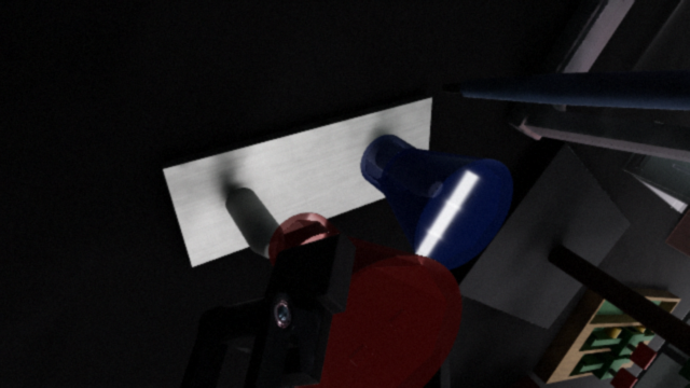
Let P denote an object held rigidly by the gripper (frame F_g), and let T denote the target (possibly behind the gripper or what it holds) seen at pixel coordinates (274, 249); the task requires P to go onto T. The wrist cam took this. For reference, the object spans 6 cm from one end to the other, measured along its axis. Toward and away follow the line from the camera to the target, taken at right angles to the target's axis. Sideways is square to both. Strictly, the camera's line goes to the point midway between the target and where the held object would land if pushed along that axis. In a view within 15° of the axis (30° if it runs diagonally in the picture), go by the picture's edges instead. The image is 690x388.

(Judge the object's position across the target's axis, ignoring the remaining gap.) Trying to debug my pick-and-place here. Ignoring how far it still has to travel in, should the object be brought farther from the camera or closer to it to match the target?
Closer

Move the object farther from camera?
No

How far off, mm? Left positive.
-9.4 mm

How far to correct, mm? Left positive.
9.4 mm

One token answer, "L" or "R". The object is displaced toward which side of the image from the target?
R

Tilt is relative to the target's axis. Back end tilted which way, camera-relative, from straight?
Toward the camera.
